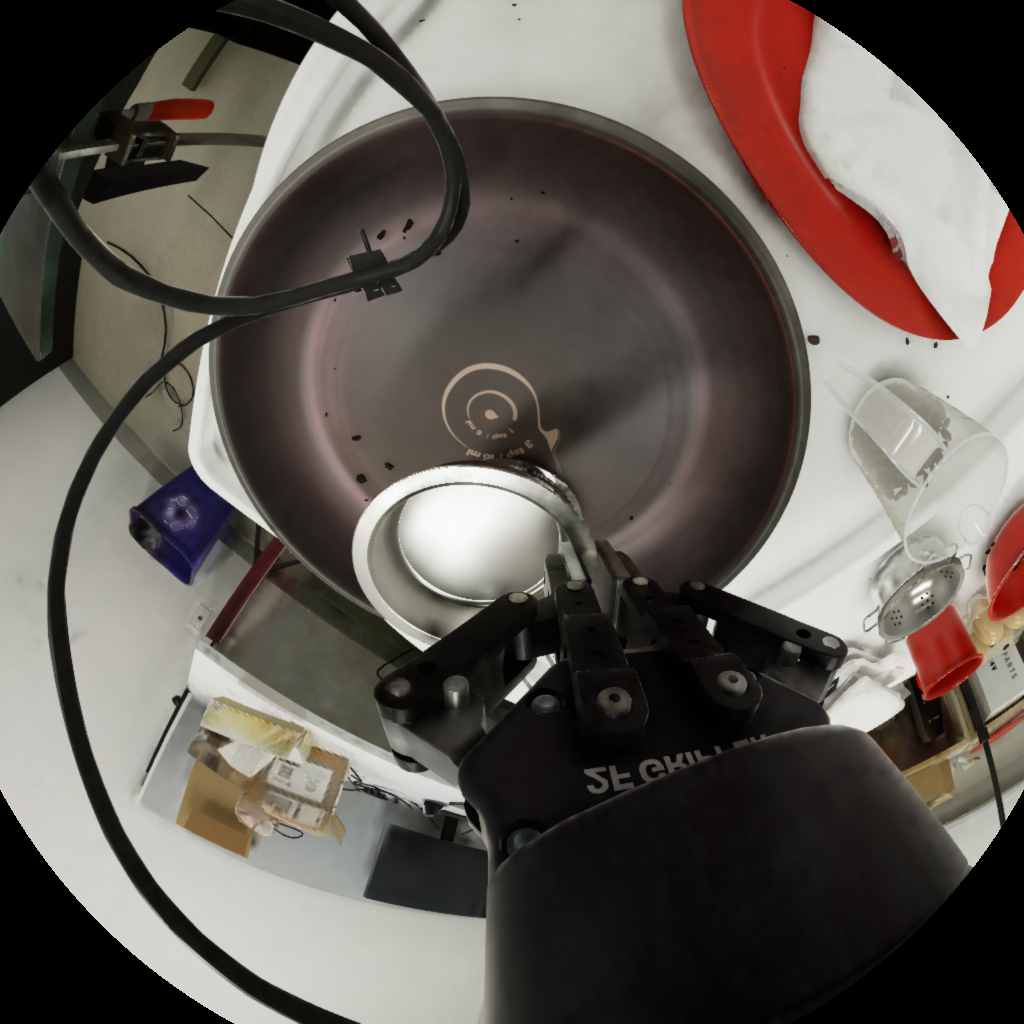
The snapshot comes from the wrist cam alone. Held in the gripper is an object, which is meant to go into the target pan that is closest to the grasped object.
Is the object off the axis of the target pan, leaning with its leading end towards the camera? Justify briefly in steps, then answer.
Leading end at (477, 541)
20 mm back along its center line: (473, 571)
If it were straight, that would be at (467, 574)
The difference has a component of 4.7 px towards the camera
At about 1.54 px/mm, that's 4.7 / 1.54 = 3.1 mm
Its rear end leans asin(3.1 / 20) = 9° that way, so its leading end points away from the camera
So: no
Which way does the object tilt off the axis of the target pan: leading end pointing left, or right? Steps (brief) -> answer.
Leading end at (477, 541)
20 mm back along its center line: (473, 571)
If it were straight, that would be at (467, 574)
The difference has a component of 4.1 px right
At about 2.41 px/mm, that's 4.1 / 2.41 = 1.7 mm
Its rear end leans asin(1.7 / 20) = 5° that way, so its leading end points left
So: left
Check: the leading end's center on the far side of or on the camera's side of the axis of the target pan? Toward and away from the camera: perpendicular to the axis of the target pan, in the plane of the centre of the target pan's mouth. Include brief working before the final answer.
Leading end at (477, 541), target pan at (467, 470)
Gap along the axis ≈ 19.6 mm
Pushed straight in, it lands at (486, 514)
Its miss has a component of 33.9 px away from the camera
Scale that way ≈ 1.65 px/mm
Offset = 33.9 / 1.65 = 20.5 mm
So: far side
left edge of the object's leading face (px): (391, 514)
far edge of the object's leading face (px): (455, 600)
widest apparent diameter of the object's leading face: 179 px
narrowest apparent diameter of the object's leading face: 143 px
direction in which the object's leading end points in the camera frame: [0.03, -0.54, 0.84]
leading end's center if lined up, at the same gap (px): (455, 496)
